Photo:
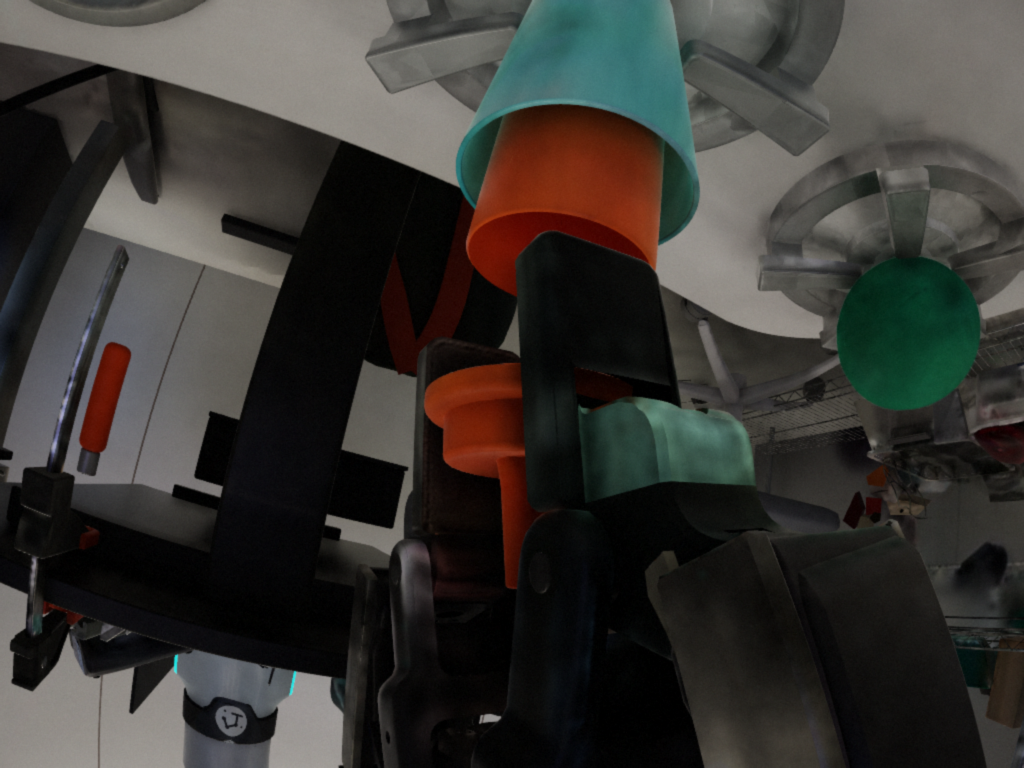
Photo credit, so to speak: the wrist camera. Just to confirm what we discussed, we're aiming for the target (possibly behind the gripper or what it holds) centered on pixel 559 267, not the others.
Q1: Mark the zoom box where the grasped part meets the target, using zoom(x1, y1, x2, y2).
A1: zoom(300, 100, 780, 580)
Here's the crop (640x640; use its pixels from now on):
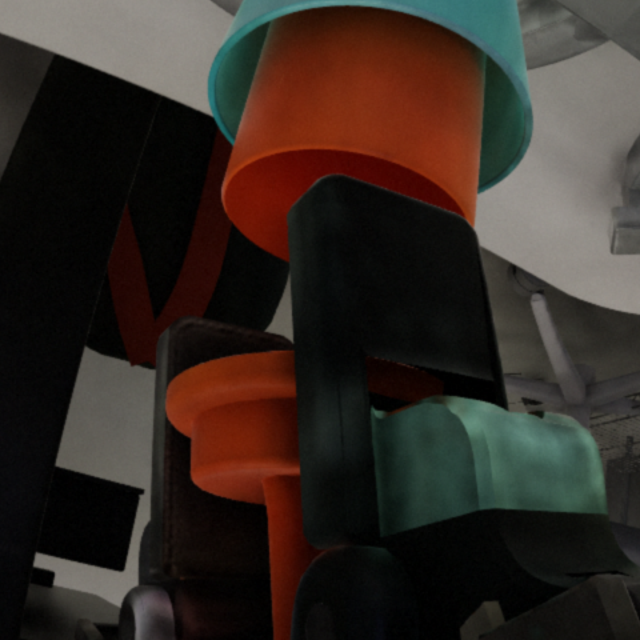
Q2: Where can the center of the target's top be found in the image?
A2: (345, 223)
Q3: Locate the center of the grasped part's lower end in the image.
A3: (311, 403)
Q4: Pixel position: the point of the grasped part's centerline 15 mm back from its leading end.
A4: (306, 524)
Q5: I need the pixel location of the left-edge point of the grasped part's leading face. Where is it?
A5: (168, 395)
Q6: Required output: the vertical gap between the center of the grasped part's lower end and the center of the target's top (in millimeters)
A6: 26.0 mm
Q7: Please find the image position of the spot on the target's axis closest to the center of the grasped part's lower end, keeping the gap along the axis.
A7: (314, 404)
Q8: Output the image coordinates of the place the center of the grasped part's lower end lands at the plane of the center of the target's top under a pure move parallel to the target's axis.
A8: (343, 222)
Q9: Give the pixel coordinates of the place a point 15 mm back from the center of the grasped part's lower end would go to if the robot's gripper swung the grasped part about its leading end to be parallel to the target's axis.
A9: (289, 523)
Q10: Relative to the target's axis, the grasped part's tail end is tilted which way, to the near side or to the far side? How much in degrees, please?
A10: Near side, 2 degrees
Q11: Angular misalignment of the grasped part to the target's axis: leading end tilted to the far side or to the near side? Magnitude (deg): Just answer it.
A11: Far side, 2 degrees
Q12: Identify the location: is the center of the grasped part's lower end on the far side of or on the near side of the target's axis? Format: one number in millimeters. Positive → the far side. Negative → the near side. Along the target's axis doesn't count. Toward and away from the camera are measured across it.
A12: -0.3
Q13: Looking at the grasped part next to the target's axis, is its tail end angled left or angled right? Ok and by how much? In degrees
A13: Right, 8 degrees
